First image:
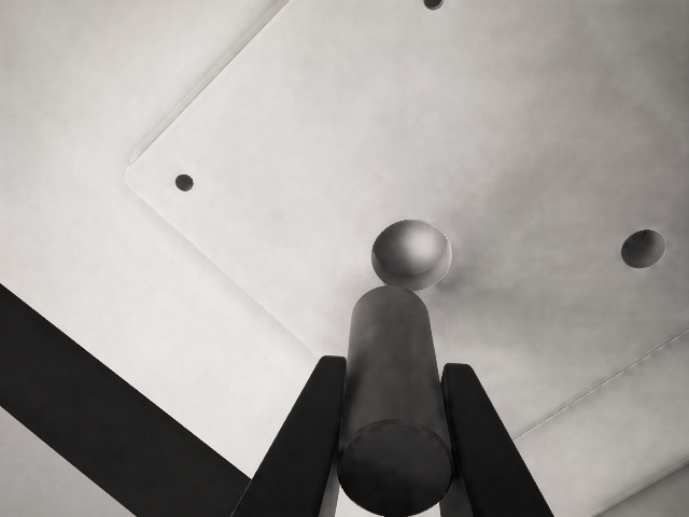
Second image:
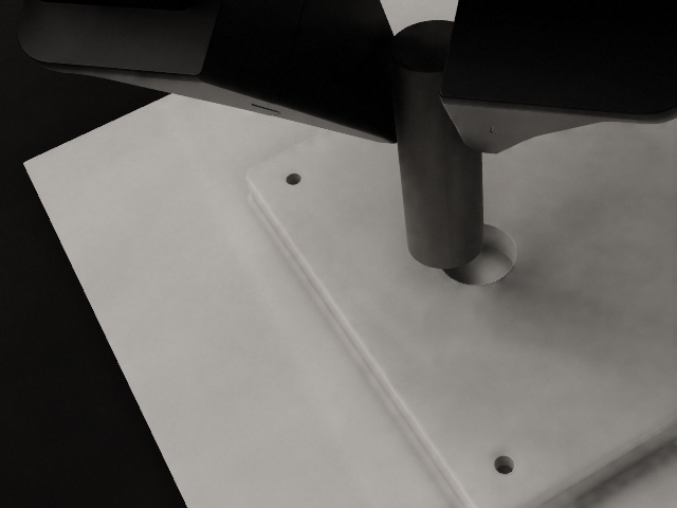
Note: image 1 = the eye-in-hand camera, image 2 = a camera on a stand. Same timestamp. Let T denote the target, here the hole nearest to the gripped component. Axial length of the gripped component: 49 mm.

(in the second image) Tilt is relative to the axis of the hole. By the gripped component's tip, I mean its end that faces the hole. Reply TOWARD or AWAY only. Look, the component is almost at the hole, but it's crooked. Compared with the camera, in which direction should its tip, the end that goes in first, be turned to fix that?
AWAY
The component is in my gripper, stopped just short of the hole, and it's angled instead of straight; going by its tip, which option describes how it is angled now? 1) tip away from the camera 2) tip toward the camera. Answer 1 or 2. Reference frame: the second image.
2
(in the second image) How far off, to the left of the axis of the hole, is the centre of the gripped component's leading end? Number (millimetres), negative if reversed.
6.5
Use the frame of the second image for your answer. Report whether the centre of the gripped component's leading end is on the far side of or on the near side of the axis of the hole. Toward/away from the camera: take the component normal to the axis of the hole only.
Near side
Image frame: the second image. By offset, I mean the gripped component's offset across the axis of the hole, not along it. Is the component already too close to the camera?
Yes
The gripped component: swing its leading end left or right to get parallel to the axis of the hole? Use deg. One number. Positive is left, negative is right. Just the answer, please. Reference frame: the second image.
-1
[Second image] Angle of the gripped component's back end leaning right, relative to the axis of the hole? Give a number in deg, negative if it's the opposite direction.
1
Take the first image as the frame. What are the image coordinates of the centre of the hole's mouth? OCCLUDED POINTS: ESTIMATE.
(411, 256)
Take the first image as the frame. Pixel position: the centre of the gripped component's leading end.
(389, 320)
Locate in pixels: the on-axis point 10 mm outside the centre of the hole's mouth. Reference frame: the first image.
(413, 278)
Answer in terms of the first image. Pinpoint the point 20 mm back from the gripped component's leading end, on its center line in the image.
(391, 367)
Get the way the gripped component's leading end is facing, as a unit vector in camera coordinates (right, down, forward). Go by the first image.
[0.05, -0.33, 0.94]
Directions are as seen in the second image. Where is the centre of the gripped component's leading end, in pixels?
(445, 243)
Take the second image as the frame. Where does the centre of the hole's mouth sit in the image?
(476, 253)
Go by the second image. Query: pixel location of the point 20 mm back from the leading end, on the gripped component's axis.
(441, 170)
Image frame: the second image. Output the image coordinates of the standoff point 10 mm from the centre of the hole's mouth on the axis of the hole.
(475, 224)
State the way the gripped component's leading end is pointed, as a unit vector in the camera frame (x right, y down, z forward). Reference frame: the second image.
[0.12, 0.70, 0.70]
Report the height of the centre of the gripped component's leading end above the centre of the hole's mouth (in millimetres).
13.2
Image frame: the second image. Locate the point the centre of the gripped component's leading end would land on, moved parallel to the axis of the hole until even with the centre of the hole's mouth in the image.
(448, 280)
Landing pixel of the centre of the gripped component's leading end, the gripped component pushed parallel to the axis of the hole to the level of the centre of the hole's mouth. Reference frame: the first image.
(388, 289)
